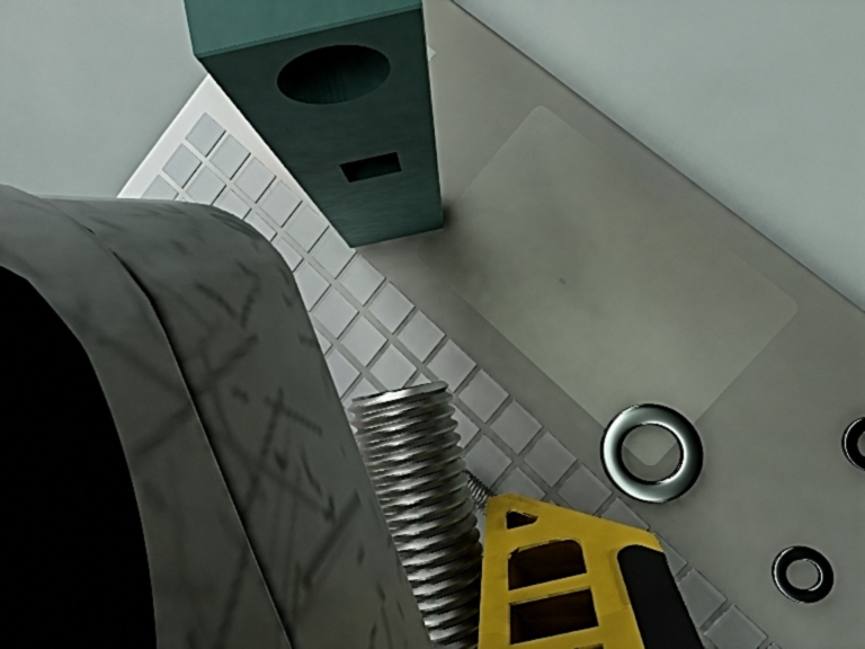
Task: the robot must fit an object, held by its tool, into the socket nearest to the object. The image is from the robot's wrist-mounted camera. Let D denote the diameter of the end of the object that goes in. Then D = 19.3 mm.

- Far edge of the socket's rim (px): [339, 102]
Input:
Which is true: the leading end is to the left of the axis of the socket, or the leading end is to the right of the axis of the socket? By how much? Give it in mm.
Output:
0.2 mm left
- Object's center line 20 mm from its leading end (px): [418, 498]
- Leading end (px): [397, 389]
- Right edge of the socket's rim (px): [390, 67]
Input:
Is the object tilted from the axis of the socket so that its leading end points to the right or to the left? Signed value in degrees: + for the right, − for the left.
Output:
1
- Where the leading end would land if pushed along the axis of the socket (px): [332, 70]
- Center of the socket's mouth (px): [334, 77]
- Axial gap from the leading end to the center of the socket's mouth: 62.4 mm
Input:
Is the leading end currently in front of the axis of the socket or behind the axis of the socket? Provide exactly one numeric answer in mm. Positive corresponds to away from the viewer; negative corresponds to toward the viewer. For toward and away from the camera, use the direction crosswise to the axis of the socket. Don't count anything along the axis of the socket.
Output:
-2.8
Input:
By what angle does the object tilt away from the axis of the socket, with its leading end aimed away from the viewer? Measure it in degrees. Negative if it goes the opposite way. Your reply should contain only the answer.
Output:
-1
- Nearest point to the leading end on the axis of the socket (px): [398, 388]
